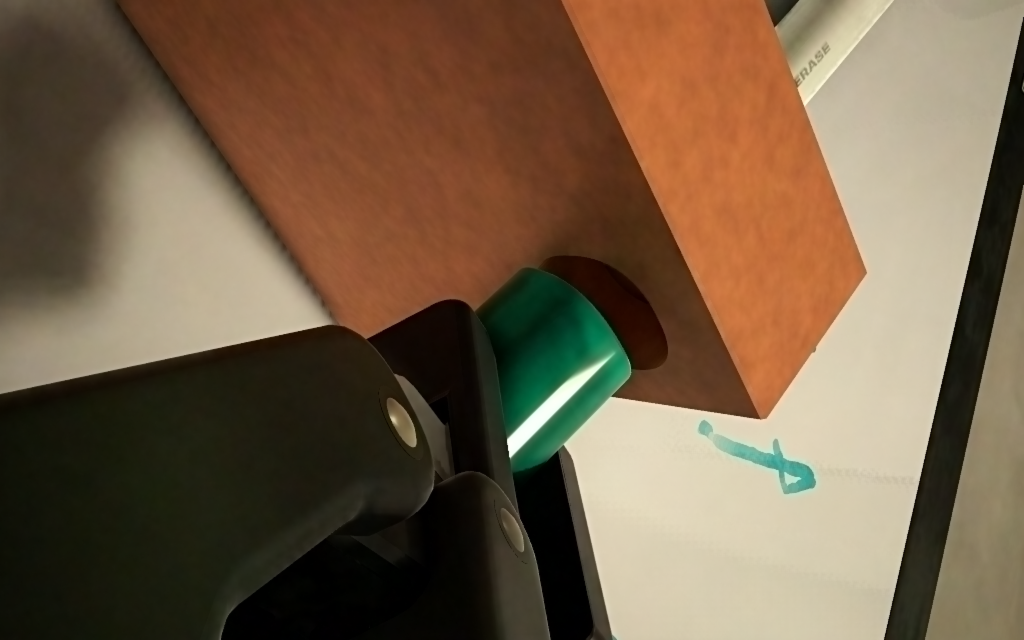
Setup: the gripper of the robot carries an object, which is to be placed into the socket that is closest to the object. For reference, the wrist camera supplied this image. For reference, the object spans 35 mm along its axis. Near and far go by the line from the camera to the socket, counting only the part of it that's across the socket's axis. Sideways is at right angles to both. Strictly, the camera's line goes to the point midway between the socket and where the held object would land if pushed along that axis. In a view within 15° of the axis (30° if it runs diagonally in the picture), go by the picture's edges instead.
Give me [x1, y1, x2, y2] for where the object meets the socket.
[440, 90, 750, 400]
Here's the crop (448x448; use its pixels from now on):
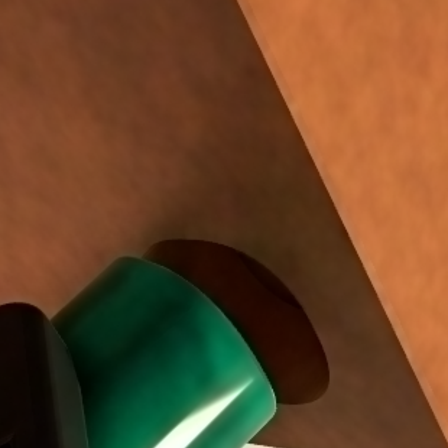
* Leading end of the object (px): (195, 335)
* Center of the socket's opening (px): (232, 323)
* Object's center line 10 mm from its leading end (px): (115, 412)
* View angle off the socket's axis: 58°
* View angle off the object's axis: 72°
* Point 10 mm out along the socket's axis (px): (168, 398)
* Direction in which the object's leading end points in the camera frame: [0.70, -0.66, 0.28]
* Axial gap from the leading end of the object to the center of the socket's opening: 3.9 mm
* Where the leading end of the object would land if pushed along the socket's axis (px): (220, 306)

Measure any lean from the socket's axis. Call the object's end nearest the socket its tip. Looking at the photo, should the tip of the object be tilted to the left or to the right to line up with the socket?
To the left.

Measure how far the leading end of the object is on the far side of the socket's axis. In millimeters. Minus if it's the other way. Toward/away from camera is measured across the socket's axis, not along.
-0.9

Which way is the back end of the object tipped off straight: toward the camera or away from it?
The back end is tipped away from the camera.
